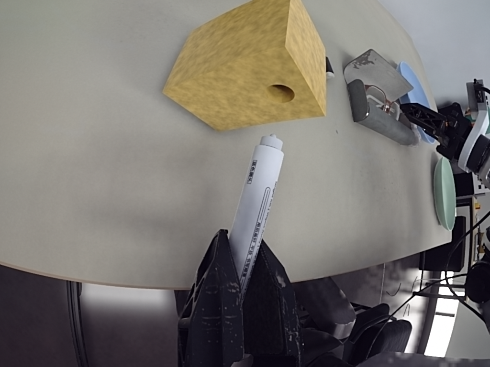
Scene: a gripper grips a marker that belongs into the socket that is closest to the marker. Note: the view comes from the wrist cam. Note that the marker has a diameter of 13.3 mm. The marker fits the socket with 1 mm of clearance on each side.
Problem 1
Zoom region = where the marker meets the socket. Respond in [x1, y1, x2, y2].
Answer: [160, 10, 400, 250]
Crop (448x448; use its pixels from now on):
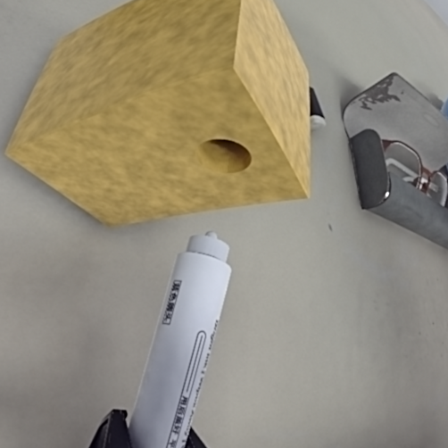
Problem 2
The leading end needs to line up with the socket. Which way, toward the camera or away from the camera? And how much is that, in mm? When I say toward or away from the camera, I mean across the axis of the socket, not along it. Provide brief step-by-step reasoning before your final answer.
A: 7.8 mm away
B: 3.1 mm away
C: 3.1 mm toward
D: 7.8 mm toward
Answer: Leading end at [212, 231], socket at [223, 156]
Gap along the axis ≈ 25.1 mm
Pushed straight in, it lands at [223, 149]
Its miss has a component of 7.0 px toward the camera
Scale that way ≈ 2.24 px/mm
Offset = 7.0 / 2.24 = 3.1 mm
So: B
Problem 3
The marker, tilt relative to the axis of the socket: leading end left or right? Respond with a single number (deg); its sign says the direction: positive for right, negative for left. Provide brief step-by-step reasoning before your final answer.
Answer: Leading end at [212, 231]
50 mm back along its center line: [156, 438]
If it were straight, that would be at [177, 445]
The difference has a component of 22.7 px left
At about 4.58 px/mm, that's 22.7 / 4.58 = 5.0 mm
Its rear end leans asin(5.0 / 50) = 6° that way, so its leading end points right
So: 6
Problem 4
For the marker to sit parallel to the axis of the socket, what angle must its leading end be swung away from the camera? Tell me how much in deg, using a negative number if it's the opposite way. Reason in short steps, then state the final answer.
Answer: If it were straight, the marker would be seen about 63° from end-on
It's seen about 70° from end-on
Its rear end leans 70 - 63 = 7° away from the camera, so its leading end points toward the camera
So: 7
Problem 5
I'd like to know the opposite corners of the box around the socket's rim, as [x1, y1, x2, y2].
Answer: [195, 138, 251, 173]
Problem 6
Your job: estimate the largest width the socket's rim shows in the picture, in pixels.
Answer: 56
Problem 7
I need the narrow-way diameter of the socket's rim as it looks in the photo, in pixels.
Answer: 34
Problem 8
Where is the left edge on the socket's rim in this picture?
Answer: [195, 152]
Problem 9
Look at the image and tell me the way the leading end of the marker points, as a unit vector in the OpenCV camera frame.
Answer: [0.27, -0.96, 0.11]
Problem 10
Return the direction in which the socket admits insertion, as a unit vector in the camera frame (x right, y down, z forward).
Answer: [0.18, -0.95, 0.24]
